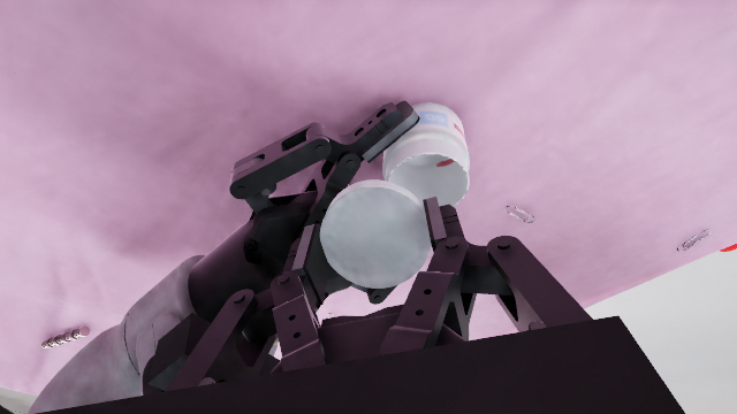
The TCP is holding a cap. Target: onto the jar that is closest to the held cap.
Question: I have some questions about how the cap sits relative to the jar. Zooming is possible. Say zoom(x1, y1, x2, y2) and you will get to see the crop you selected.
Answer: zoom(210, 30, 560, 380)
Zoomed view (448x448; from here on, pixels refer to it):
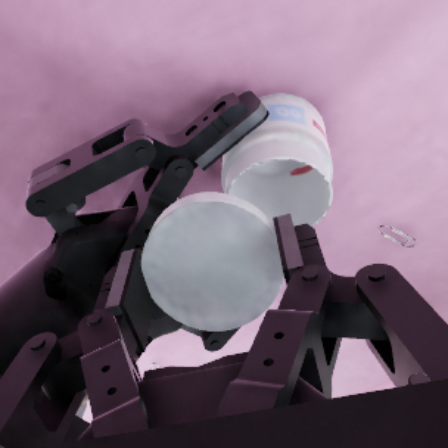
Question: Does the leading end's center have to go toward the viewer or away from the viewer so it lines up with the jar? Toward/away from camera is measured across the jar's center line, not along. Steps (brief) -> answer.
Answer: Leading end at (213, 255), jar at (277, 200)
Gap along the axis ≈ 26.6 mm
Pushed straight on, it lands at (215, 210)
Its miss has a component of 9.5 px away from the viewer
Scale that way ≈ 1.71 px/mm
Offset = 9.5 / 1.71 = 5.6 mm
Final answer: Toward
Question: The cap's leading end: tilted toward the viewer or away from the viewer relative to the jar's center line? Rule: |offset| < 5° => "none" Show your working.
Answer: If it were straight, the cap would be seen about 48° from end-on
It's seen about 24° from end-on
Its tail end leans 48 - 24 = 24° toward the viewer, so its leading end points away from the viewer
Final answer: Away
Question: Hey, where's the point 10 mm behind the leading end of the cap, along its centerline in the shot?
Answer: (211, 266)
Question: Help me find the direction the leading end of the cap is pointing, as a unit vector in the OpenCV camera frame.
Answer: [0.09, -0.35, 0.93]
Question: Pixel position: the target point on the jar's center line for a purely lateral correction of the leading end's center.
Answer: (281, 245)
